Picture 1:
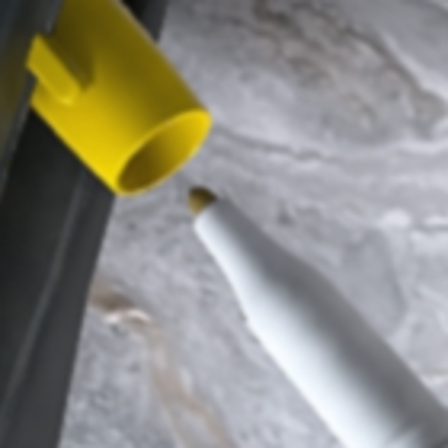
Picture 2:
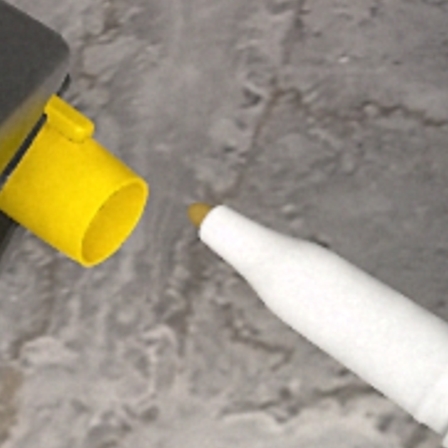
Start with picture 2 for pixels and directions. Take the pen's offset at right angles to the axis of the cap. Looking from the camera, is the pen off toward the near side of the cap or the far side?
Near side
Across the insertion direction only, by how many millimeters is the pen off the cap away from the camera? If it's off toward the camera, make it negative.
-2.0 mm
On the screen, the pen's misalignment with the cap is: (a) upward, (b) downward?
(a) upward
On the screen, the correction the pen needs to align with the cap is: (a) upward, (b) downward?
(b) downward
